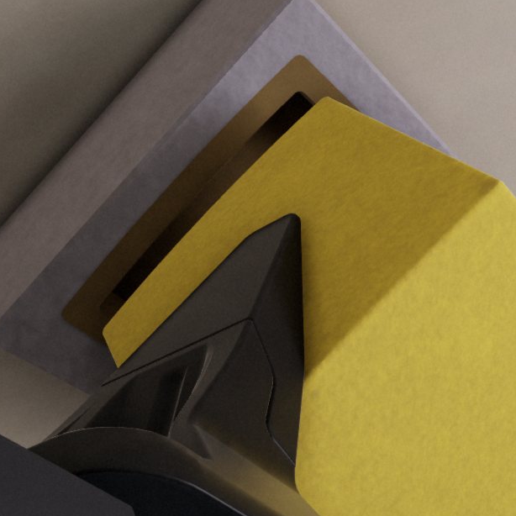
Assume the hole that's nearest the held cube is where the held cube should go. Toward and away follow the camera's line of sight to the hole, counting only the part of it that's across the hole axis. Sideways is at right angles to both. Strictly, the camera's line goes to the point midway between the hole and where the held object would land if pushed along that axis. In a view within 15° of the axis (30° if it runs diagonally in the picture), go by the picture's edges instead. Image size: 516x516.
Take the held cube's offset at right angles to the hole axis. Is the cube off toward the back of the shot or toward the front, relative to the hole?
Toward the front
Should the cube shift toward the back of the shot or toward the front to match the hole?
Toward the back
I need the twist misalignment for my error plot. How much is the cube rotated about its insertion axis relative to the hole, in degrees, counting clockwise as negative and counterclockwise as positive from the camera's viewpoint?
-3°
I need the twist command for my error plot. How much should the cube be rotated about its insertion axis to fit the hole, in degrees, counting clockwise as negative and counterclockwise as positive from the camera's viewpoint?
3°
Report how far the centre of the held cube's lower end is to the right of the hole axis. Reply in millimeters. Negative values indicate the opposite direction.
-0.1
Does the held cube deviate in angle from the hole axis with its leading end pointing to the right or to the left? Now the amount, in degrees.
left, 5 degrees
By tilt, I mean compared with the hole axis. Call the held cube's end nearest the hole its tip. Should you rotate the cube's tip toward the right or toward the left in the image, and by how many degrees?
Toward the right, 5°
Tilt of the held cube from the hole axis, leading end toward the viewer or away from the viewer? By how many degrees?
away, 2 degrees
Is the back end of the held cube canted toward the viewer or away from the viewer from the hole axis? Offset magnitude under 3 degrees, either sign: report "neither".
neither
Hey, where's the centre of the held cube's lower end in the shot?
(315, 302)
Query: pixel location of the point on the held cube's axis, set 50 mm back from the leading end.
(437, 422)
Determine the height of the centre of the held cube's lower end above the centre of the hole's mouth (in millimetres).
16.7 mm
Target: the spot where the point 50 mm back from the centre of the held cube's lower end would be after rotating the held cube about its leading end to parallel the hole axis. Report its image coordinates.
(420, 444)
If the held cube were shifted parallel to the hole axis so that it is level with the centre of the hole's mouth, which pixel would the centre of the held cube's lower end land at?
(290, 268)
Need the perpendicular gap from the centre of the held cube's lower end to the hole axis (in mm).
4.1 mm
